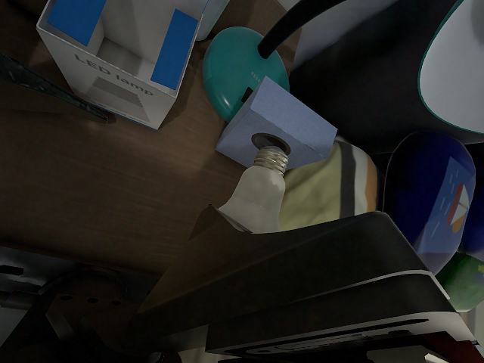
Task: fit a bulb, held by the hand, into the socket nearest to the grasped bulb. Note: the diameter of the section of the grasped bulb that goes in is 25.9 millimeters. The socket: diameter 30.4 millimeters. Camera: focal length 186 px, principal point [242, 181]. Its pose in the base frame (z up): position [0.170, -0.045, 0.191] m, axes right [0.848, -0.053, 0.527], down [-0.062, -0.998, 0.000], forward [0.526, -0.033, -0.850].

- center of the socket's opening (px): [270, 145]
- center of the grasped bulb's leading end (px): [275, 148]
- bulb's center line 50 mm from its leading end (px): [254, 206]
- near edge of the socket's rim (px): [273, 137]
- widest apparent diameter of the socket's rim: 34 px
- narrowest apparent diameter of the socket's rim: 16 px
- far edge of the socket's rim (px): [267, 152]
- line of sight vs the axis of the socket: 63 degrees
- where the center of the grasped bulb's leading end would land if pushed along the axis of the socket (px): [280, 138]
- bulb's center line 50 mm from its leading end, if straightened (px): [252, 205]

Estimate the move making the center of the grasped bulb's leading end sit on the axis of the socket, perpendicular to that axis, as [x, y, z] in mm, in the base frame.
[5.0, -3.0, -17.9]

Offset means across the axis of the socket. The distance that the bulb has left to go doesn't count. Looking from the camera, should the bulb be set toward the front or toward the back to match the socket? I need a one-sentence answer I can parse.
It should be set toward the back.

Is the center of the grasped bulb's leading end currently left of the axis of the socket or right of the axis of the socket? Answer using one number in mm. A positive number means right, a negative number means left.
5.1

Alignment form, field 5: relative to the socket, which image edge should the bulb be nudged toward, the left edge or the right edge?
Left edge

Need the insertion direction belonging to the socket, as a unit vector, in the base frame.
[0.51, 0.86, 0.00]

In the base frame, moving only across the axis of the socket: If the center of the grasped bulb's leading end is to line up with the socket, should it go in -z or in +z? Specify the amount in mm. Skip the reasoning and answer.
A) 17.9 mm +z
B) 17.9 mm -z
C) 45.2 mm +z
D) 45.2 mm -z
B

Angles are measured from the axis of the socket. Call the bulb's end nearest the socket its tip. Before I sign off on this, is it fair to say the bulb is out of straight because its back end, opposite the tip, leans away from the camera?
Yes

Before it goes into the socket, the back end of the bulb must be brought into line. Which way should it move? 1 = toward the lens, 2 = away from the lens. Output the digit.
1

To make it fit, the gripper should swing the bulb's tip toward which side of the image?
Right

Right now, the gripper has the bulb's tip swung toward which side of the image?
Left

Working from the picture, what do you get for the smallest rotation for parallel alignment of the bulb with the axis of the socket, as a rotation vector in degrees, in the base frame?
[-3, 2, -5]
